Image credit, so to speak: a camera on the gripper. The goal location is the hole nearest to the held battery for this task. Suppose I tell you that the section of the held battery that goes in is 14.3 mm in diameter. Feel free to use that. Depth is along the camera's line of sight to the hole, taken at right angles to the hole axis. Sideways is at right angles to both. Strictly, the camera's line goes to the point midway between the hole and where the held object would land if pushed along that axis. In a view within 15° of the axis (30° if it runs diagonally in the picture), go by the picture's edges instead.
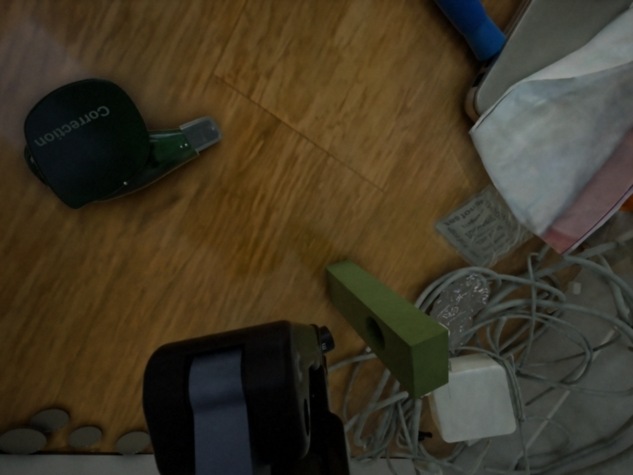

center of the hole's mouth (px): (374, 333)
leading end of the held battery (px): (329, 337)
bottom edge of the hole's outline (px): (382, 351)
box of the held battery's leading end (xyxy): [323, 325, 335, 349]
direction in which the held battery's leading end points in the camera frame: [0.90, -0.29, 0.33]
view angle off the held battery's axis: 75°
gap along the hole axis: 23.5 mm
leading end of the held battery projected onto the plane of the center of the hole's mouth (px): (365, 323)
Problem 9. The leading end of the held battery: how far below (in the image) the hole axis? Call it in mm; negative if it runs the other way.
-7.1
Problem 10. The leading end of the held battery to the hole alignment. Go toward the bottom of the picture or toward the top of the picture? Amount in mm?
7.1 mm down
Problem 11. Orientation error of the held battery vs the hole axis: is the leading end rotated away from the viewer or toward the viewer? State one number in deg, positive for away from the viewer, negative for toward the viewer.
+2
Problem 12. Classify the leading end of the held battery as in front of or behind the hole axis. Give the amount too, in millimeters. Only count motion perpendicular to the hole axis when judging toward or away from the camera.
7.8 mm behind
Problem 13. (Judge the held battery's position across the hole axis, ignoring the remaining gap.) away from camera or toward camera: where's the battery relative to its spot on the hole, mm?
away from camera, 7.8 mm
